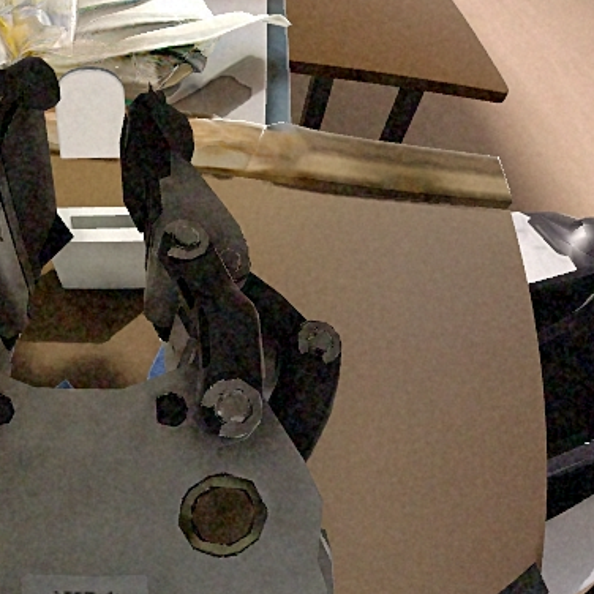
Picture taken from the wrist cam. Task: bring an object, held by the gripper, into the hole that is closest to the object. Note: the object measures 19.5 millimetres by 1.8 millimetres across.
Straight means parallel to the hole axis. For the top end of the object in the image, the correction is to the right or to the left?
left

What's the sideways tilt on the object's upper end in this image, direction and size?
Right, 4.4°

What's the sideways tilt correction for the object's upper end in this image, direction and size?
Left, 4.4°

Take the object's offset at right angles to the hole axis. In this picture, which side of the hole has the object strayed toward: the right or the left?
It has strayed toward the right.

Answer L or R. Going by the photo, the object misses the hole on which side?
R

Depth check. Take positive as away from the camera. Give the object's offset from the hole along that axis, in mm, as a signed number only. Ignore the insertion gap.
+5.7

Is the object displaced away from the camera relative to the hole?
Yes

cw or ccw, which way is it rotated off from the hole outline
ccw

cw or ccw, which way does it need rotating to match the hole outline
cw

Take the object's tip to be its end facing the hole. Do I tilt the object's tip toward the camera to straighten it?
Yes.

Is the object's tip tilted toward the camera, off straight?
No.
